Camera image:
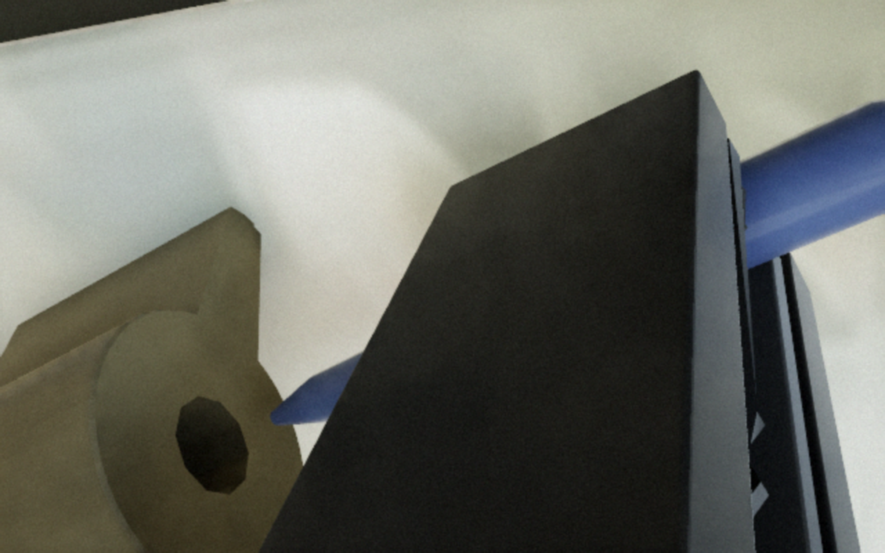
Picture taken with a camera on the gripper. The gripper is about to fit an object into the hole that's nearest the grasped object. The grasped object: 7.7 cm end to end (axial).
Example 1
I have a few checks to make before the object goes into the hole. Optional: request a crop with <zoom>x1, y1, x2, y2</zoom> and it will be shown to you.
<zoom>160, 283, 430, 553</zoom>
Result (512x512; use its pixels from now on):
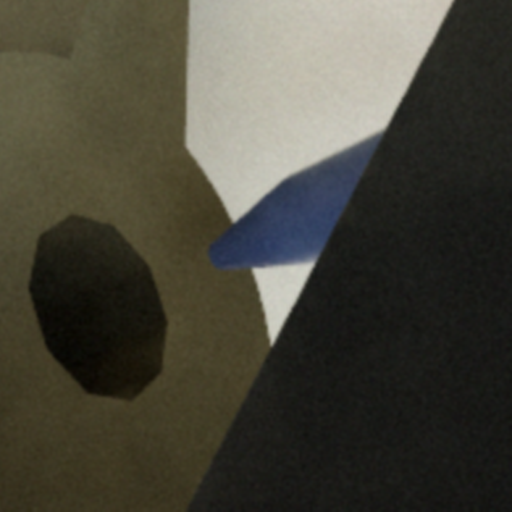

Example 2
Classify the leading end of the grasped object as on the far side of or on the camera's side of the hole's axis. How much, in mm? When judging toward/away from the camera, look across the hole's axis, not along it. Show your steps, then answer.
Leading end at (218, 256), hole at (101, 306)
Gap along the axis ≈ 5.5 mm
Pushed straight in, it lands at (155, 283)
Its miss has a component of 58.0 px away from the camera
Scale that way ≈ 9.66 px/mm
Offset = 58.0 / 9.66 = 6.0 mm
So: 6.0 mm to the far side
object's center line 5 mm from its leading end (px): (276, 230)
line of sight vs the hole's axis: 52 degrees
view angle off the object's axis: 52 degrees
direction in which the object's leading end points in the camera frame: [-0.83, 0.39, 0.40]
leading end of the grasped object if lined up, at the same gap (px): (167, 277)
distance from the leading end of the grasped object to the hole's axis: 6.0 mm
